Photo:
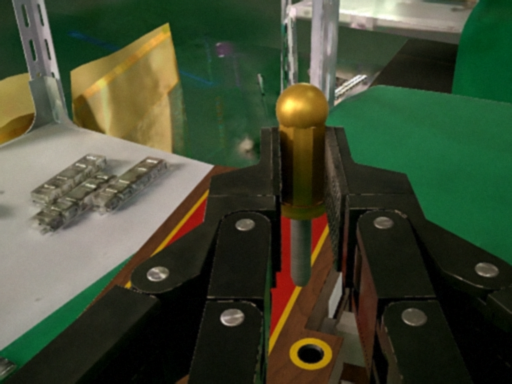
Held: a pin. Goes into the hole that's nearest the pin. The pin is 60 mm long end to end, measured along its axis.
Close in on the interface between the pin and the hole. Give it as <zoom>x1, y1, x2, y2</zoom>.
<zoom>160, 154, 390, 384</zoom>
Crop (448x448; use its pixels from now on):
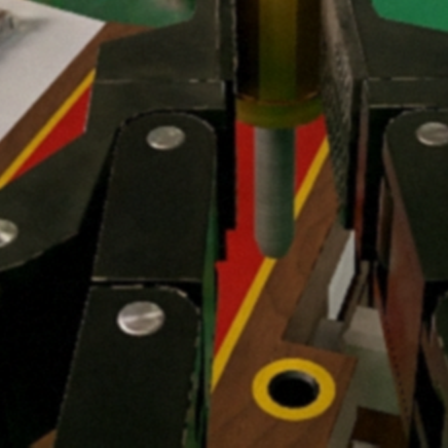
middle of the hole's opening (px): (293, 388)
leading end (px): (274, 253)
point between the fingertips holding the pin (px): (275, 4)
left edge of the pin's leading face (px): (257, 252)
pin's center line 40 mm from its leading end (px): (276, 4)
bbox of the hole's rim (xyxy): [270, 371, 316, 405]
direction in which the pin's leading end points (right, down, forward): [0.02, 0.92, 0.38]
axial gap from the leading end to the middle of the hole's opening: 22.6 mm
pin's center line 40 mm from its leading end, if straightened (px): (269, 22)

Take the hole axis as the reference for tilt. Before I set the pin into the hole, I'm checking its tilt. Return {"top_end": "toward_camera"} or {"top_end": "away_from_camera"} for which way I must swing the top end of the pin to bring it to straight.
{"top_end": "toward_camera"}

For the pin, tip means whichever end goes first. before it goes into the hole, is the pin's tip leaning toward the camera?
yes

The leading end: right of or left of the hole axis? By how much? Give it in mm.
left, 2.7 mm

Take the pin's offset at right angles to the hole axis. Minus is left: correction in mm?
2.7 mm

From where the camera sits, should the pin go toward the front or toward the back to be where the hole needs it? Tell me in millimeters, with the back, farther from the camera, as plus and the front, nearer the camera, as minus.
-5.8 mm

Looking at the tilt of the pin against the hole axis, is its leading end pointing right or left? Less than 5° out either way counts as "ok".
ok
